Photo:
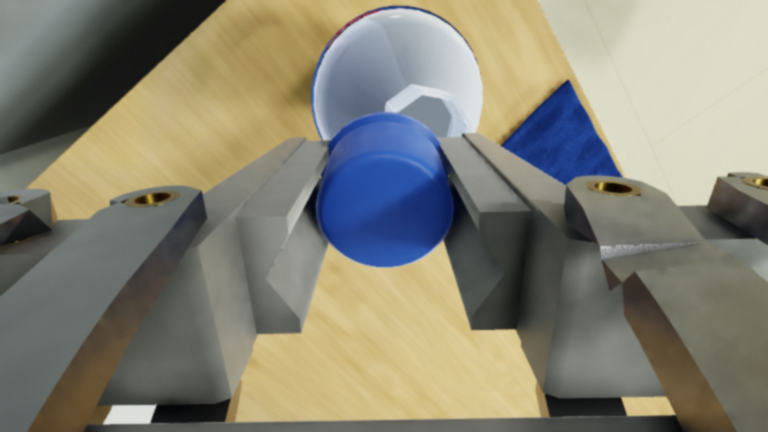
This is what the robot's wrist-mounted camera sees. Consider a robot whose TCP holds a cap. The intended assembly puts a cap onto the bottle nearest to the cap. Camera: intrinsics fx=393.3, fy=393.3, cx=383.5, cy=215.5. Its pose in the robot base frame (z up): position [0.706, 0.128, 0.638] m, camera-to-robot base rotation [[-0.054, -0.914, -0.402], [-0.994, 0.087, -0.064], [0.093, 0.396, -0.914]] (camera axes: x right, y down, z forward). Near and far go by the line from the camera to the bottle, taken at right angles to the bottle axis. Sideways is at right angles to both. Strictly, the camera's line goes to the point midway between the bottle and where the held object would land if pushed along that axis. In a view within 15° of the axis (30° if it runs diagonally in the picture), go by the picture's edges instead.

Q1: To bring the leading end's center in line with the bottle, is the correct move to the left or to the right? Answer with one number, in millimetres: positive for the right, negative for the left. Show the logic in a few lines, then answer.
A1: Leading end at (384, 174), bottle at (428, 134)
Gap along the axis ≈ 22.4 mm
Pushed straight on, it lands at (378, 153)
Its miss has a component of 52.7 px to the left
Scale that way ≈ 3.14 px/mm
Offset = 52.7 / 3.14 = 16.8 mm
Final answer: 16.8
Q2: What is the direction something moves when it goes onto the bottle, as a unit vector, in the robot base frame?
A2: [0.00, 0.00, -1.00]
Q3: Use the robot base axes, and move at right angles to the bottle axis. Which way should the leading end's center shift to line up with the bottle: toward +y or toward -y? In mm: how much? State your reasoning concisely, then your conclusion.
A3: Move to the right ≈ 16.8 mm, along [0.48, -0.88, 0.00]
Move away from the viewer ≈ 3.6 mm, along [-0.88, -0.48, 0.00]
y: 16.8 × -0.88 + 3.6 × -0.48 = -16.5 mm
Final answer: 16.5 mm -y
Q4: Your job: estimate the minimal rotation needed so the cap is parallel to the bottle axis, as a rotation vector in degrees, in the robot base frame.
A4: [6, 8, 0]
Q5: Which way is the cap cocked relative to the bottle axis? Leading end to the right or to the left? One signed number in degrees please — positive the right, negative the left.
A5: 9
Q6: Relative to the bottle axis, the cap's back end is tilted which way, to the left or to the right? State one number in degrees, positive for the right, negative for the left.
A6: -9
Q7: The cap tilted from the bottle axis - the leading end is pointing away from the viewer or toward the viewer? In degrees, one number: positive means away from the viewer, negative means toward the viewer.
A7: -4
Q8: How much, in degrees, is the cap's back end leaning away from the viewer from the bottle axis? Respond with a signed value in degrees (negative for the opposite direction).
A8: 4
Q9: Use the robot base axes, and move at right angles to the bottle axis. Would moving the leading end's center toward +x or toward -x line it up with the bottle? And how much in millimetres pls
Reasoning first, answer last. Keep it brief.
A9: Move to the right ≈ 16.8 mm, along [0.48, -0.88, 0.00]
Move away from the viewer ≈ 3.6 mm, along [-0.88, -0.48, 0.00]
x: 16.8 × 0.48 + 3.6 × -0.88 = 4.9 mm
Final answer: 4.9 mm +x
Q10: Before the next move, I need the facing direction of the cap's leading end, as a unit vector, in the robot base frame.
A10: [0.13, -0.10, -0.99]
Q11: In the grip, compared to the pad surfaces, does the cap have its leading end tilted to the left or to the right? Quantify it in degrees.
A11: 0 degrees
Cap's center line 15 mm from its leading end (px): (384, 201)
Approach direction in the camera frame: [-0.09, -0.40, 0.91]
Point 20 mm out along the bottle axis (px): (442, 149)
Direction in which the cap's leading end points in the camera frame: [0.00, -0.52, 0.85]
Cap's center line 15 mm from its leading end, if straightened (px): (390, 192)
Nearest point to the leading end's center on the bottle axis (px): (444, 151)
